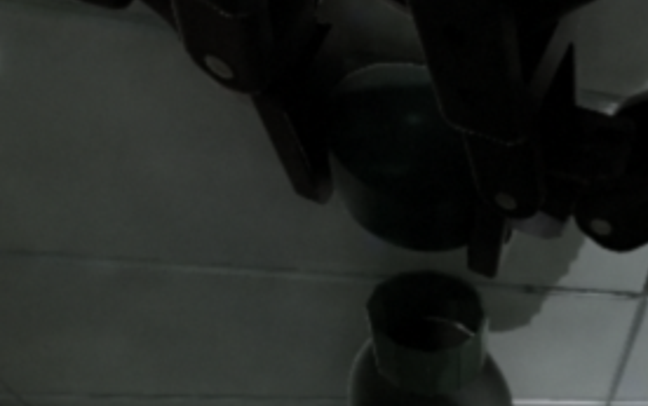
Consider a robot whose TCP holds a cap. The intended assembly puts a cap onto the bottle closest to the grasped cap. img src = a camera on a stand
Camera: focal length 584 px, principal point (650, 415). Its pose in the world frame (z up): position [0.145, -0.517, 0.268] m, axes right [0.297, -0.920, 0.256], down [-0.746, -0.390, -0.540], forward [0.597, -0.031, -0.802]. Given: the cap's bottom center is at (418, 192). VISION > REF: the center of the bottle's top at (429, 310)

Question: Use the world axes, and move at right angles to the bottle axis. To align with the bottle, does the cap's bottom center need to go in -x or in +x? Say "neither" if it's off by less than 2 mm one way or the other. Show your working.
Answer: Move right ≈ 0.6 mm, along [0.53, -0.85, 0.00]
Move away from the camera ≈ -10.9 mm, along [0.85, 0.53, 0.00]
x: 0.6 × 0.53 + -10.9 × 0.85 = -8.9 mm
Final answer: -x

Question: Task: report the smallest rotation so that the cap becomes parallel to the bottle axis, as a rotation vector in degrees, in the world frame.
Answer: [-10, 13, 0]

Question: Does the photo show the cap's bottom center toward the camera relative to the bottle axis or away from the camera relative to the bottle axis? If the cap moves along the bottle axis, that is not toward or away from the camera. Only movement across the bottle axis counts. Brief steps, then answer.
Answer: Bottom at (418, 192), bottle at (429, 310)
Gap along the axis ≈ 31.7 mm
Pushed straight on, it lands at (425, 282)
Its miss has a component of 27.6 px away from the camera
Scale that way ≈ 2.54 px/mm
Offset = 27.6 / 2.54 = 10.9 mm
Final answer: Away

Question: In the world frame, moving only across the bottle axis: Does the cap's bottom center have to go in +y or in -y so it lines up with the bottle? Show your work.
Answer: Move right ≈ 0.6 mm, along [0.53, -0.85, 0.00]
Move away from the camera ≈ -10.9 mm, along [0.85, 0.53, 0.00]
y: 0.6 × -0.85 + -10.9 × 0.53 = -6.3 mm
Final answer: -y

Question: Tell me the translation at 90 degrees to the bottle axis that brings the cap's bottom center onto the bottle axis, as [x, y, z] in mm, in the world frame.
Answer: [-8.9, -6.3, 0.0]

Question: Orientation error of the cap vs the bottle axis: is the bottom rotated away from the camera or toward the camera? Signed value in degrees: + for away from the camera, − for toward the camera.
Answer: 17

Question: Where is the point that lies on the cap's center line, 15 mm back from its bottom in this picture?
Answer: (417, 151)

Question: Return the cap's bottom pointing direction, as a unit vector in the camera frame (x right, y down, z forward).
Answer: [-0.34, 0.28, 0.90]

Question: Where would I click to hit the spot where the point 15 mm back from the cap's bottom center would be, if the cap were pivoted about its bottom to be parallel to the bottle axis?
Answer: (414, 137)
